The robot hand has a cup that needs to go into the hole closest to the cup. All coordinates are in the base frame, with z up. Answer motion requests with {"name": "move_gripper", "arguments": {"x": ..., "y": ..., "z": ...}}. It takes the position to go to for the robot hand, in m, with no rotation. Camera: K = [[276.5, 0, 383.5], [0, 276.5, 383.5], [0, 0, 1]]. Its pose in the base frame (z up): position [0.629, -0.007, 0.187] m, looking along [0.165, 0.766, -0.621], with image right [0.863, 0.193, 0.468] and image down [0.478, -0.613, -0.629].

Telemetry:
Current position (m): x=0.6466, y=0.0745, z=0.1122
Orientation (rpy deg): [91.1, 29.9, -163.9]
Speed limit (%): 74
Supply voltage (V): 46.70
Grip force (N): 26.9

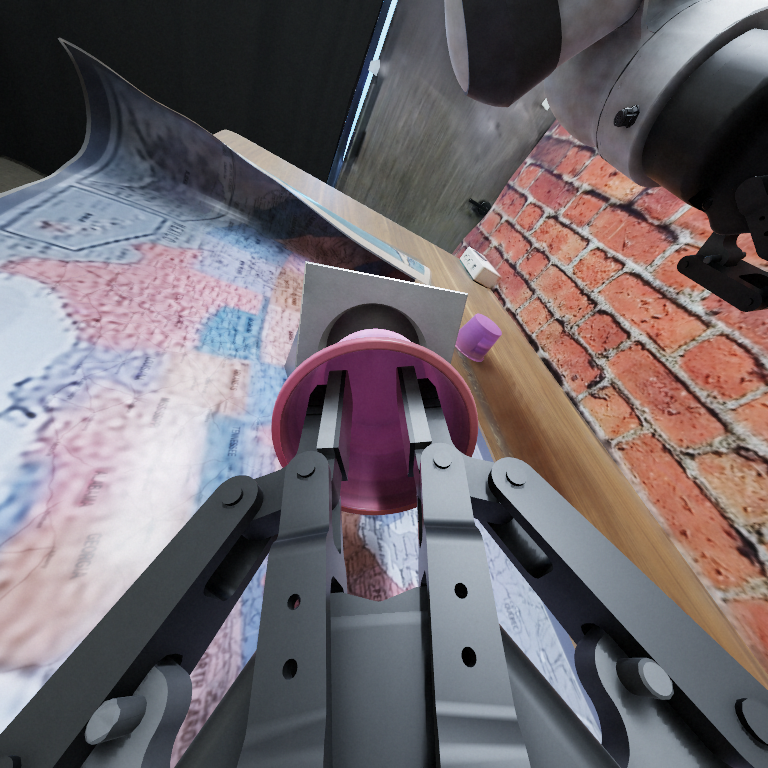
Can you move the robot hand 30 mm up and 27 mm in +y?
{"name": "move_gripper", "arguments": {"x": 0.6466, "y": 0.1015, "z": 0.1422}}

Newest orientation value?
[91.1, 29.9, -163.9]

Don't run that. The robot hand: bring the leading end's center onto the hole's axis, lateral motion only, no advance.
{"name": "move_gripper", "arguments": {"x": 0.6423, "y": 0.0767, "z": 0.1168}}
